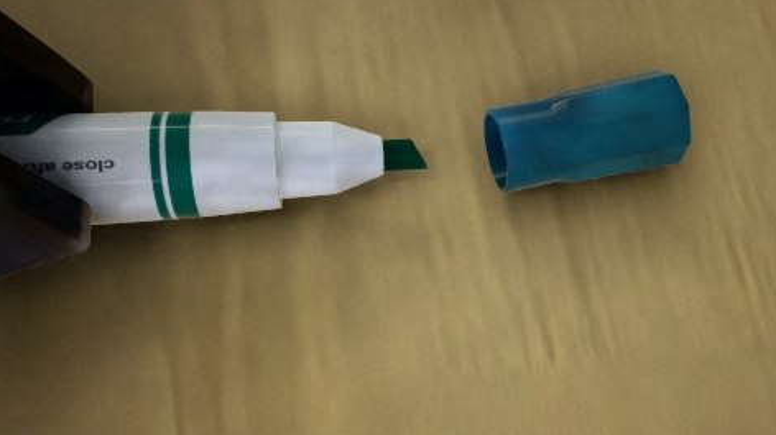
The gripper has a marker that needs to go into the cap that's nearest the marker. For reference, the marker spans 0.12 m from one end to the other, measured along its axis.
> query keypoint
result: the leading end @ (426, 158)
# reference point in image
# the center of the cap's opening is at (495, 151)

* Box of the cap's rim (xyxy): [484, 113, 507, 188]
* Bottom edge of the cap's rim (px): (503, 188)
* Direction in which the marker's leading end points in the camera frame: [0.98, -0.06, 0.20]
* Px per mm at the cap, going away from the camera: 1.3

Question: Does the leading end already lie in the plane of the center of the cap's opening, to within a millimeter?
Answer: No
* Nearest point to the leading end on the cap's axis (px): (429, 164)
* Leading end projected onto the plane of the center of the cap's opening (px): (492, 145)

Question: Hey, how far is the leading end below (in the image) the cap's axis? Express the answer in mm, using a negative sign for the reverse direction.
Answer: -1

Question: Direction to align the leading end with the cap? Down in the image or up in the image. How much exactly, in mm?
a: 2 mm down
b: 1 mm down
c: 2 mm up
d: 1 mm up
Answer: b

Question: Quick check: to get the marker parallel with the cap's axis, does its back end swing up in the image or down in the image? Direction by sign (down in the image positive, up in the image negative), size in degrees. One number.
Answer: 8.5

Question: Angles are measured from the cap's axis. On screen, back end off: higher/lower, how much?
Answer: Higher, 8.5°
